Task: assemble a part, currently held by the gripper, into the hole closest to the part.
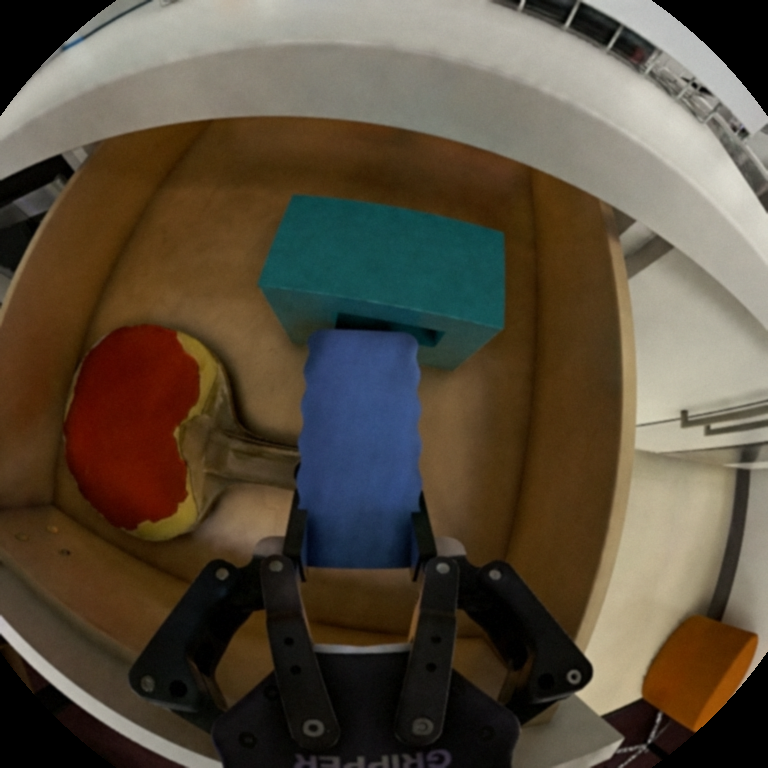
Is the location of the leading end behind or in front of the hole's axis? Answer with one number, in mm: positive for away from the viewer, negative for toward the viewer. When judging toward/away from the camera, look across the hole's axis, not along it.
2
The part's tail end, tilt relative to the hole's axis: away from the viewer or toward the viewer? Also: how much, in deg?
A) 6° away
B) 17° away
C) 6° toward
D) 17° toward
C
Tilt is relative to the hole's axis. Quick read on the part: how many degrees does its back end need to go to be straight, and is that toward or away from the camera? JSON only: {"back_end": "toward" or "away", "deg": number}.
{"back_end": "away", "deg": 6}
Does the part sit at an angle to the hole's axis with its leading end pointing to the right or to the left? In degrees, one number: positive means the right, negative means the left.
-8
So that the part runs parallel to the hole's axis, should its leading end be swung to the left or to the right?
Right
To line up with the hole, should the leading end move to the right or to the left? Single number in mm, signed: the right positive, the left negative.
11
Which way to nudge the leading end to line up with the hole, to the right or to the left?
Right
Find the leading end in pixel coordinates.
[362, 339]
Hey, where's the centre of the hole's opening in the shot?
[386, 330]
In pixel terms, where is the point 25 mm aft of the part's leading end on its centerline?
[360, 386]
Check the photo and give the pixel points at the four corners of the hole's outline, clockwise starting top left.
[331, 311], [445, 332], [434, 347], [334, 329]
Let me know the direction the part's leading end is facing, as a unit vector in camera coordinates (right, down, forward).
[0.01, -0.95, 0.31]
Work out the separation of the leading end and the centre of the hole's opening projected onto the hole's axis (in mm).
6
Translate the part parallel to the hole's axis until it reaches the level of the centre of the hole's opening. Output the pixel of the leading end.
[364, 327]
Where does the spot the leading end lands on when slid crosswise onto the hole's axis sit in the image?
[384, 342]
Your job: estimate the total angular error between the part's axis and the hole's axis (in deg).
10
